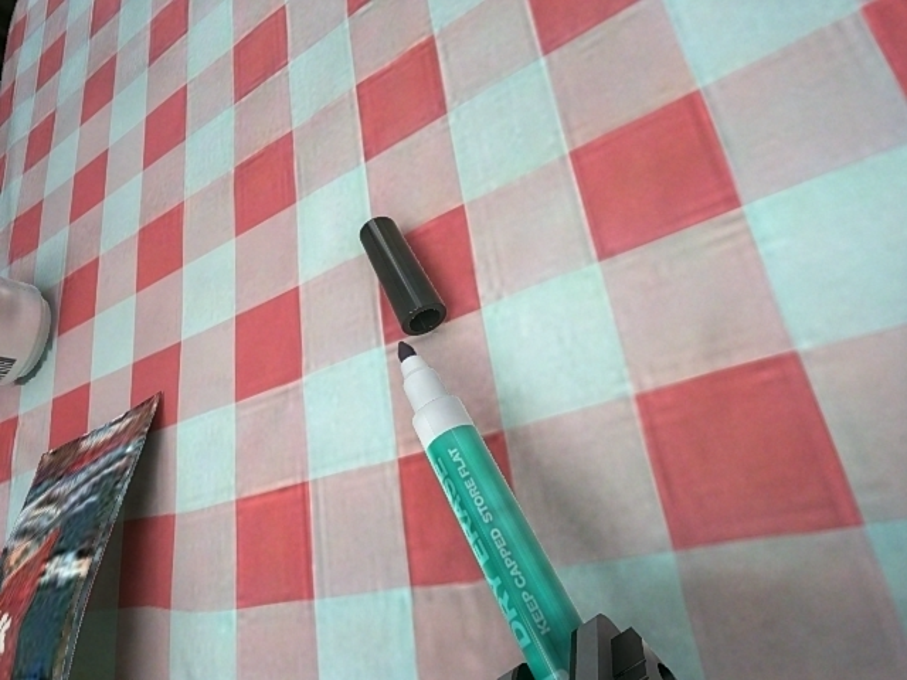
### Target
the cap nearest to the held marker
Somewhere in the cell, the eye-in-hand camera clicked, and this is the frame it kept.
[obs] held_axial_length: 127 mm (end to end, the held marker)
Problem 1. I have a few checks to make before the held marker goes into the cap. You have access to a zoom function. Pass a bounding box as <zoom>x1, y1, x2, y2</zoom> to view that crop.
<zoom>310, 260, 480, 430</zoom>
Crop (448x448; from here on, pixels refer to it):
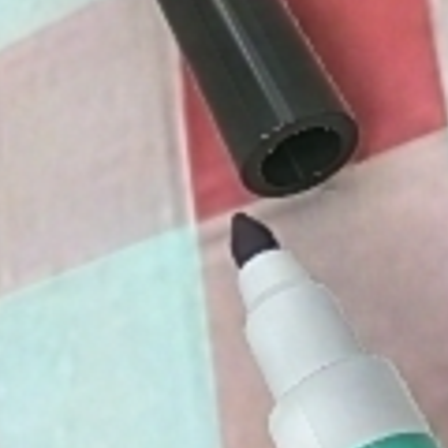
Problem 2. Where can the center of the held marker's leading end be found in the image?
(237, 215)
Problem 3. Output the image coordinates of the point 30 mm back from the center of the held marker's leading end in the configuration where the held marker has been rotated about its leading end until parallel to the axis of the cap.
(346, 437)
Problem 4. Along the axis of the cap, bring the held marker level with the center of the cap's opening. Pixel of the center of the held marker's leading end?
(200, 139)
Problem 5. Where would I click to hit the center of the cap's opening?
(301, 157)
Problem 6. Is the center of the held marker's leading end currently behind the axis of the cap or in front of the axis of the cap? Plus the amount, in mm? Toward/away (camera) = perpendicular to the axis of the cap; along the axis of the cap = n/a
in front, 13.6 mm
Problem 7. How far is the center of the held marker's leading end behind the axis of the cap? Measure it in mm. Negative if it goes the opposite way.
-13.6
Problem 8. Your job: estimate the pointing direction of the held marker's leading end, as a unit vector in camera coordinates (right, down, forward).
[-0.43, -0.72, 0.54]
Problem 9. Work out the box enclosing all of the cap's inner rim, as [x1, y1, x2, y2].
[261, 127, 341, 185]
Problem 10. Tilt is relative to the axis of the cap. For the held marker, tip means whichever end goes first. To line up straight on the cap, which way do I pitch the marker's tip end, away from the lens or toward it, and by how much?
Toward the lens, 4°
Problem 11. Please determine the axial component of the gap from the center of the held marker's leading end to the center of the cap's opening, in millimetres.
11.5 mm
